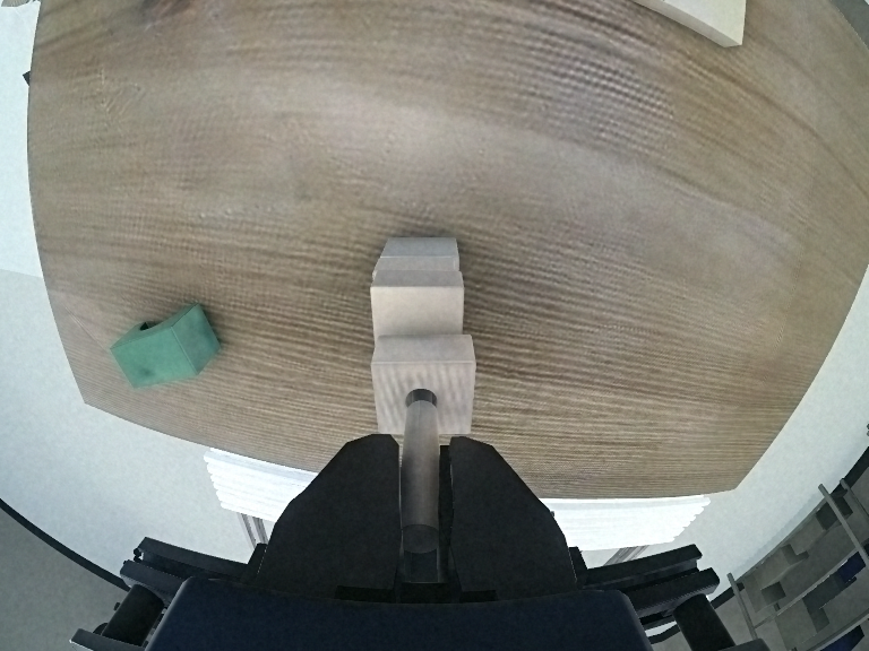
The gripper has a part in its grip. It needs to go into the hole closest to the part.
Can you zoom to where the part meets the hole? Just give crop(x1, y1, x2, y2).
crop(330, 340, 510, 520)
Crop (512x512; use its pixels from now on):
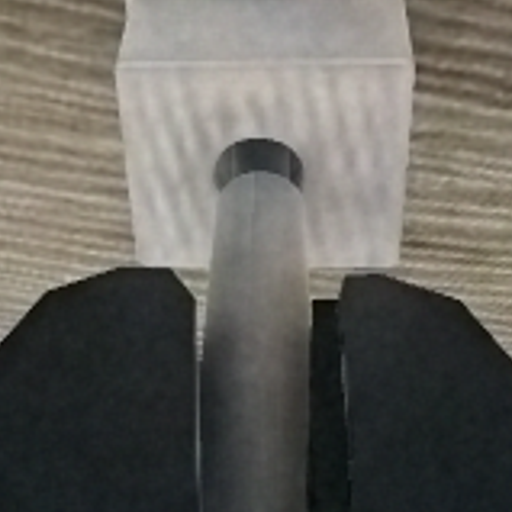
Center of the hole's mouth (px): (259, 176)
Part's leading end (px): (260, 208)
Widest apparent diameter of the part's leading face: 89 px
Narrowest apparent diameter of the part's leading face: 75 px
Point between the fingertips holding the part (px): (256, 374)
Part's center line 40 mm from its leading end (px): (253, 489)
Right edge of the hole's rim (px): (304, 178)
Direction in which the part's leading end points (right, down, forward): [-0.01, -0.31, 0.95]
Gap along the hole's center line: 5 mm
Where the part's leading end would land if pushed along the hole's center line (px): (262, 174)
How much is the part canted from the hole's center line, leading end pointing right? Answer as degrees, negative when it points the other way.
-1
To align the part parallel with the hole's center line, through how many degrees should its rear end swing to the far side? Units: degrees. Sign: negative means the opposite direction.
10
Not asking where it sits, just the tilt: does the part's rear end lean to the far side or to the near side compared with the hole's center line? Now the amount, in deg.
Near side, 10°
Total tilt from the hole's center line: 10°
